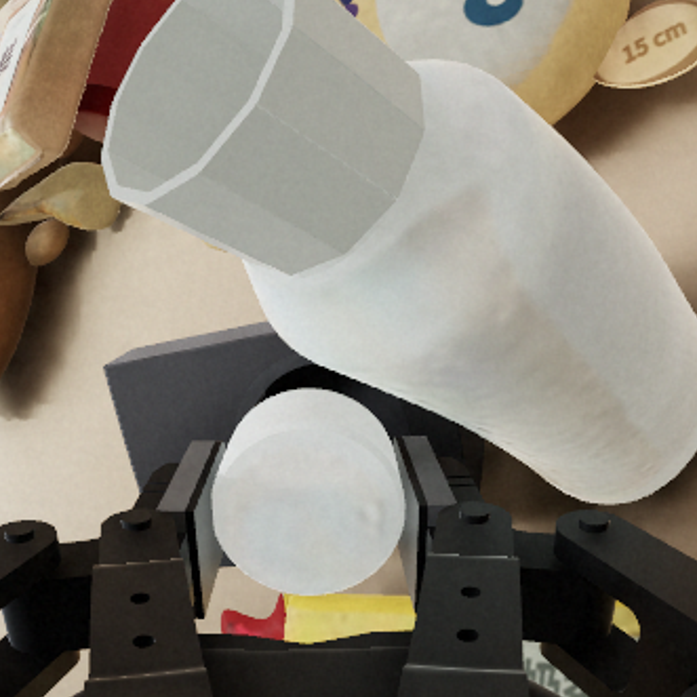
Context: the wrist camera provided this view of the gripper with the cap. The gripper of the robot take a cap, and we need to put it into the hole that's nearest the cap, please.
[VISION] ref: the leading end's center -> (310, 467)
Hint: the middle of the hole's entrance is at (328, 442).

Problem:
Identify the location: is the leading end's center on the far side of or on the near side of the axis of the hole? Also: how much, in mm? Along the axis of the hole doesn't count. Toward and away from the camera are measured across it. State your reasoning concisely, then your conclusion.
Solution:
Leading end at (310, 467), hole at (328, 442)
Gap along the axis ≈ 11.5 mm
Pushed straight in, it lands at (317, 450)
Its miss has a component of 10.4 px to the far side
Scale that way ≈ 3.94 px/mm
Offset = 10.4 / 3.94 = 2.6 mm
=> Far side, 2.6 mm
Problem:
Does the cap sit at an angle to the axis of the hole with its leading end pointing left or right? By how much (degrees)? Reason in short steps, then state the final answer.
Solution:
Leading end at (310, 467)
20 mm back along its center line: (308, 506)
If it were straight, that would be at (297, 505)
The difference has a component of 10.2 px right
At about 5.12 px/mm, that's 10.2 / 5.12 = 2.0 mm
Its tail end leans asin(2.0 / 20) = 6° that way, so its leading end points left
=> Left, 6°
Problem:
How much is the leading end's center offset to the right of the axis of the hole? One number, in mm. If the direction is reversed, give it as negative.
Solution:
-1.9
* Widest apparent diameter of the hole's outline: 163 px
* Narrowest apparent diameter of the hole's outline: 152 px
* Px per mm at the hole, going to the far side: 4.0
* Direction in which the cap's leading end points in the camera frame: [0.02, -0.17, 0.99]
